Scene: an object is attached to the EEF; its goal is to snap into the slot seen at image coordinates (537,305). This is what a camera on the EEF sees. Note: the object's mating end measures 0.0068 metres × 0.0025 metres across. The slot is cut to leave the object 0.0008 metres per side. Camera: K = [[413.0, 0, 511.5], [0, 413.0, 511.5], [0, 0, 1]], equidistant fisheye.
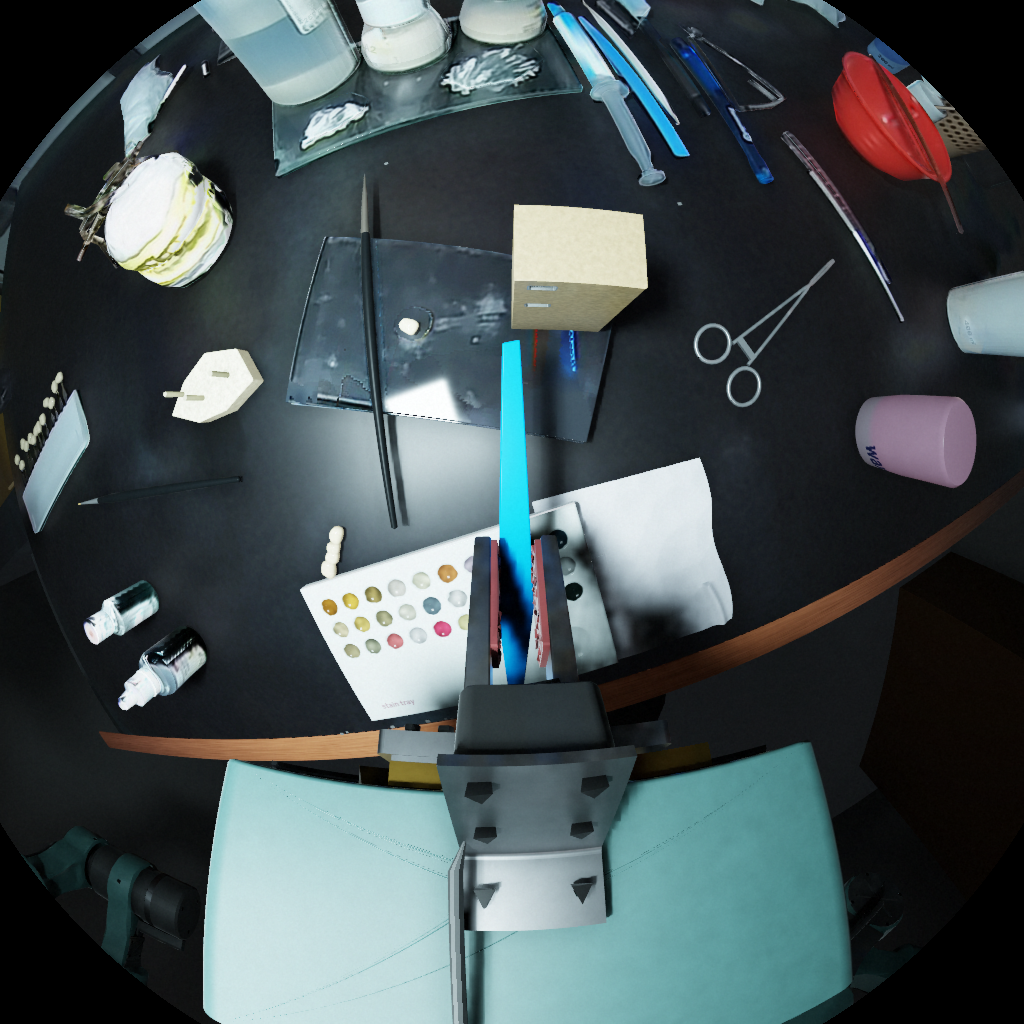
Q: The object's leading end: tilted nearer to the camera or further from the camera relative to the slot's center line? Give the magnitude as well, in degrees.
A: Further, 1°
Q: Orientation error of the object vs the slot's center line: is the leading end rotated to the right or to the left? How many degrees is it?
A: Left, 1°
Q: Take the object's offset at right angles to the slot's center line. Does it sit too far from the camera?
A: No.
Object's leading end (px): (511, 340)
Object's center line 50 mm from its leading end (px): (513, 486)
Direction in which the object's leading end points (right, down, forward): [-0.02, -0.98, -0.22]
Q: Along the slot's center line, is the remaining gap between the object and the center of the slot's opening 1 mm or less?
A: No
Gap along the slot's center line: 13.3 mm
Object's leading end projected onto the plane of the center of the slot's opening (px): (511, 303)
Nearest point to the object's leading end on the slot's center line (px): (537, 341)
